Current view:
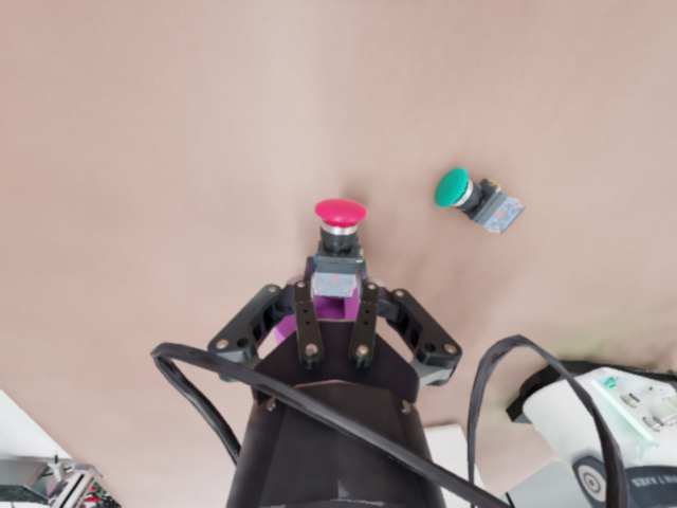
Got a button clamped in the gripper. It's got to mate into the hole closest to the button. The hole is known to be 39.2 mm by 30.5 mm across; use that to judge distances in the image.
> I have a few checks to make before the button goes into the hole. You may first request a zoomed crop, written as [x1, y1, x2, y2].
[180, 150, 420, 390]
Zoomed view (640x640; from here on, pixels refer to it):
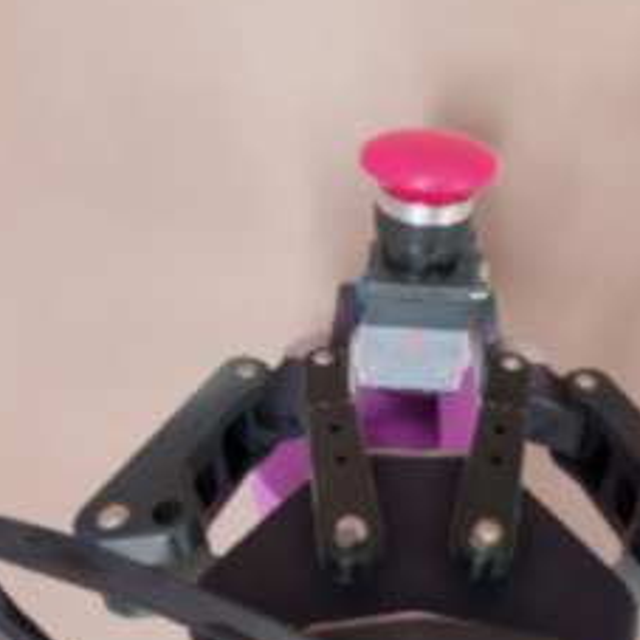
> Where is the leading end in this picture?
(407, 367)
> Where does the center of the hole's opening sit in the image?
(388, 419)
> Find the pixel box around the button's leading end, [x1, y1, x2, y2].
[357, 339, 457, 397]
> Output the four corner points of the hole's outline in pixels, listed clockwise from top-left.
(341, 389), (438, 396), (441, 453), (332, 445)
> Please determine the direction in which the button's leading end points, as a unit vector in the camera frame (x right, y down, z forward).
[-0.09, 0.86, 0.51]
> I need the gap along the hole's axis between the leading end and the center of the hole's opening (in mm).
33.9
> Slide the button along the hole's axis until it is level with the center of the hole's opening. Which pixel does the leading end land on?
(399, 439)
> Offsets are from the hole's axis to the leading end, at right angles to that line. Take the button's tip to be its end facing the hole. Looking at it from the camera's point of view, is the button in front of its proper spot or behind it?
front
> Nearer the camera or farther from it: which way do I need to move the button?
Farther from it.
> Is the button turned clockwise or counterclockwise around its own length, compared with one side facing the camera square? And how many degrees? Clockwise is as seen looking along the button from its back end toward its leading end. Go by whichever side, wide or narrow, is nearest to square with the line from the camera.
4° counterclockwise
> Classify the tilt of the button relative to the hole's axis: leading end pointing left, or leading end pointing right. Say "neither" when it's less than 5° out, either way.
neither
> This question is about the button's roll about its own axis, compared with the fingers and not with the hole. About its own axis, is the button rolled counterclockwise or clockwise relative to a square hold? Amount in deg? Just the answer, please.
1° counterclockwise
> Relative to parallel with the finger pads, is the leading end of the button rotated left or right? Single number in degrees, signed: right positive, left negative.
-3
